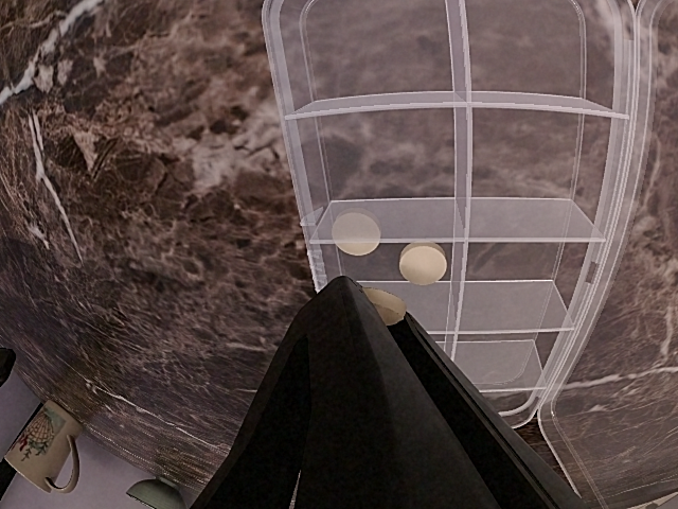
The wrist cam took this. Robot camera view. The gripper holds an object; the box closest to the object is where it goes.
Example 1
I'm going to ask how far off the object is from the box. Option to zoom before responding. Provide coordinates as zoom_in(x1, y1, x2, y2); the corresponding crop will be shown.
zoom_in(210, 110, 520, 420)
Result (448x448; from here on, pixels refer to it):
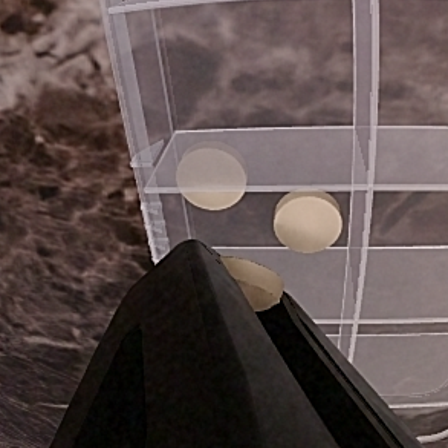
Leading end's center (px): [243, 266]
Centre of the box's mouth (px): [258, 262]
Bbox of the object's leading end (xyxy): [201, 245, 285, 284]
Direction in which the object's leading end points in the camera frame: [0.28, -0.85, 0.45]
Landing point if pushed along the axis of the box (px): [246, 246]
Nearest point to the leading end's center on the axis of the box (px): [256, 282]

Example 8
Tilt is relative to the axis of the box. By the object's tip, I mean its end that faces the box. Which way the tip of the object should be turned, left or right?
It should be turned to the left.

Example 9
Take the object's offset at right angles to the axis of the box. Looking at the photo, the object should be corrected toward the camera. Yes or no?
No

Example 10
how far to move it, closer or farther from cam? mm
farther, 2.7 mm

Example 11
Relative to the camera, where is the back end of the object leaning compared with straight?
Away from the camera

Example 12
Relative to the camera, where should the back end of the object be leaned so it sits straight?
Toward the camera
